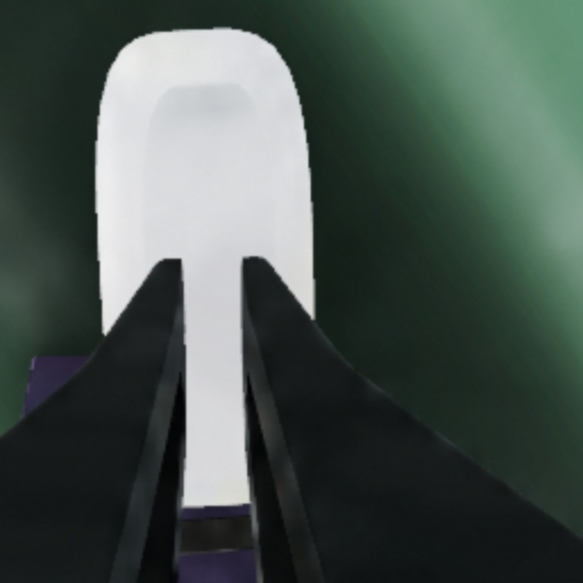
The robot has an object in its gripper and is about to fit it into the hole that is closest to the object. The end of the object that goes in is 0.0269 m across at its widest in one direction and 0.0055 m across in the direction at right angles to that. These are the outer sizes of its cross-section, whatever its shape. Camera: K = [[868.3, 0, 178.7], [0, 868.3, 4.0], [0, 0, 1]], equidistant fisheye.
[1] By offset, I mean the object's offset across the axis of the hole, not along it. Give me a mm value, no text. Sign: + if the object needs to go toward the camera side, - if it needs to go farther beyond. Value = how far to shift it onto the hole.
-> 3.0
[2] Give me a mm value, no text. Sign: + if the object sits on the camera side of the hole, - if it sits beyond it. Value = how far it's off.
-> -3.0
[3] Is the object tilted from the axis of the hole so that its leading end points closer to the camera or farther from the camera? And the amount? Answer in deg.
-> closer, 4.5°
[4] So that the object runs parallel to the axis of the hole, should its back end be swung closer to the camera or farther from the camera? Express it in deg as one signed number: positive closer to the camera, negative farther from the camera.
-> 4.5
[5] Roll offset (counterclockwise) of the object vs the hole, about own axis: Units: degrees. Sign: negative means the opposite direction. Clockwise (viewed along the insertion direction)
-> -5.2
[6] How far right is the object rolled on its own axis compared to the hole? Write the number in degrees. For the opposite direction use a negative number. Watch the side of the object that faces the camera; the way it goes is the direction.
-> -5.2
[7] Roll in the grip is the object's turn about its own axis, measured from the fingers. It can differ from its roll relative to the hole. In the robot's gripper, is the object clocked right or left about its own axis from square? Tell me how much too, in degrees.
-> right, 0.8°
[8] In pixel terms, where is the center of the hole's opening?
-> (217, 534)
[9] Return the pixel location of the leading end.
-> (213, 502)
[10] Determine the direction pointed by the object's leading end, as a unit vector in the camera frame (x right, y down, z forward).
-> [0.03, 1.00, -0.05]
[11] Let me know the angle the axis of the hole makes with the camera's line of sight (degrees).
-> 53.1°
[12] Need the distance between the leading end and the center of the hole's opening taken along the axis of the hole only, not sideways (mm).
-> 3.9 mm
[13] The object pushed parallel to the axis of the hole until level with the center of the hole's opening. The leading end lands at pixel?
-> (213, 523)
